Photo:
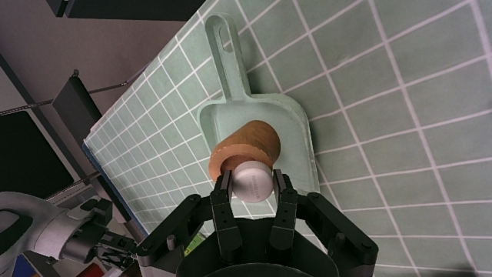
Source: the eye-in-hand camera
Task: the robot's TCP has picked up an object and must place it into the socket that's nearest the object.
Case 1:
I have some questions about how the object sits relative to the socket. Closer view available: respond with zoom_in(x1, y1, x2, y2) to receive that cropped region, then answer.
zoom_in(190, 120, 310, 240)
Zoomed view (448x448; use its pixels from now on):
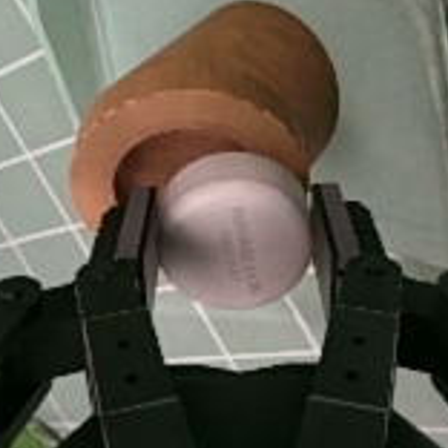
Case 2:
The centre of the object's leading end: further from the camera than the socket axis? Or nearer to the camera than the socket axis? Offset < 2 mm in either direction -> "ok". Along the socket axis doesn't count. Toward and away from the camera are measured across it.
further
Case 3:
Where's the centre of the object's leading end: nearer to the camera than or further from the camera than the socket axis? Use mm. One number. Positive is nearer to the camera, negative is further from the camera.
-4.2
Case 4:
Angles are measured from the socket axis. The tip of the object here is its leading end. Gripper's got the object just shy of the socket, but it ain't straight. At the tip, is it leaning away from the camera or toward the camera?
Away
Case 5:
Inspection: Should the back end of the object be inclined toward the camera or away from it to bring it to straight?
The back end should be inclined 8° away from the camera.
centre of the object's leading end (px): x=233, y=215
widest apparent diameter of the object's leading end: 151 px
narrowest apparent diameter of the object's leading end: 124 px
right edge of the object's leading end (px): x=309, y=215
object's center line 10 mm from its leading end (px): x=234, y=238
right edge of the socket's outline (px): x=265, y=188
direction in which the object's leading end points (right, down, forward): [0.00, -0.42, 0.91]
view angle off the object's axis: 36 degrees
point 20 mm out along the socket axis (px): x=187, y=242
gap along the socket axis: 6.2 mm
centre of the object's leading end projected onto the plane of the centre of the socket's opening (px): x=233, y=200
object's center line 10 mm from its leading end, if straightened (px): x=234, y=242
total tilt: 8 degrees
